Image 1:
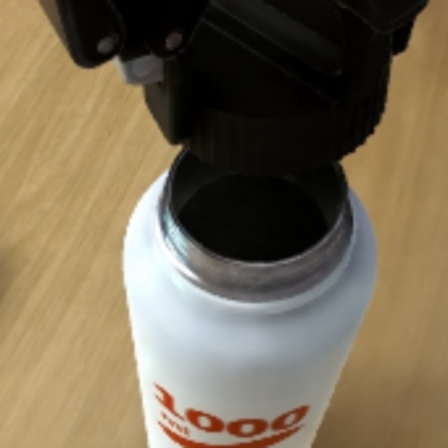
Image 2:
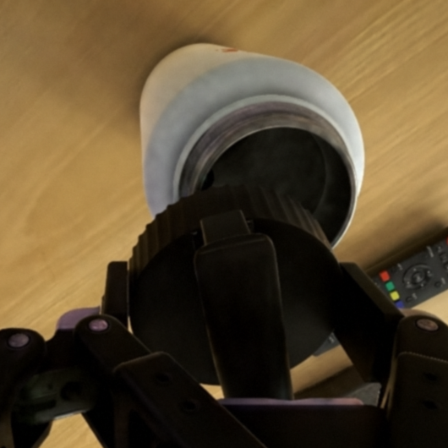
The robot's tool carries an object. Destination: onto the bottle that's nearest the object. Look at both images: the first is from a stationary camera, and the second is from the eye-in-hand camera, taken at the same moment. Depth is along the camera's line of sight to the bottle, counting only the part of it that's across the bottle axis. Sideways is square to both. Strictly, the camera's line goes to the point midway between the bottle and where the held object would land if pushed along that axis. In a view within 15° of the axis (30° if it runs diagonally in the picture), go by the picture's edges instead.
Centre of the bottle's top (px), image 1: (256,189)
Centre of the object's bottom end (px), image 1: (273,99)
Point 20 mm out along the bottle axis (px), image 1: (261,147)
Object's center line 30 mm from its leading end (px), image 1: (274,14)
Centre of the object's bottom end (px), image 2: (226,274)
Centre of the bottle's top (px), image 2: (274,205)
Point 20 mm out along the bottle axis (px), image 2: (290,226)
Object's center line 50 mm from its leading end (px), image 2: (254,382)
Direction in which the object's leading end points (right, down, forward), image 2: [-0.02, -0.59, 0.80]
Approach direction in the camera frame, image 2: [-0.02, -0.46, 0.89]
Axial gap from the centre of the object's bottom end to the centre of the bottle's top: 10.4 mm
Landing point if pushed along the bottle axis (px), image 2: (221,261)
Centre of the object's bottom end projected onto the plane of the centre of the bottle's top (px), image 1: (270,122)

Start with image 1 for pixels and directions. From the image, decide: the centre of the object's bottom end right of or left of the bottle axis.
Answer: Right

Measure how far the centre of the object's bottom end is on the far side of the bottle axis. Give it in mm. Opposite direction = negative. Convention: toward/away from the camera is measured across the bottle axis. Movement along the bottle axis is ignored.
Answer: +27.1

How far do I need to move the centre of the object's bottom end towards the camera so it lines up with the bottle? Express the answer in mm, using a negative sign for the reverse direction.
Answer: +27.1

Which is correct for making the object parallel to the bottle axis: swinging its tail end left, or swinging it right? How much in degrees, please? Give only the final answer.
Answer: Right, 5°

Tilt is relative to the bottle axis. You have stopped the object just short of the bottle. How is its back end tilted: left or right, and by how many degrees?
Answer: Left, 5°

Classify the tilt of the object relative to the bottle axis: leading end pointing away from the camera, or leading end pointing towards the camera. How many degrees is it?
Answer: Towards, 8°

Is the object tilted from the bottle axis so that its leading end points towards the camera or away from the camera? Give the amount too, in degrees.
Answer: Towards, 8°

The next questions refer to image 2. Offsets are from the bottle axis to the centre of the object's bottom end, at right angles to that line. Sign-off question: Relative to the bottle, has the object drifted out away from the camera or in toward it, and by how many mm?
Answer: Out away from the camera, 9.3 mm

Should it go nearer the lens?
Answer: Yes

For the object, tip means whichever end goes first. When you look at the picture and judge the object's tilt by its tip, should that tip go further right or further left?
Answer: The tip should go further left.

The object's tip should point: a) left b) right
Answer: a
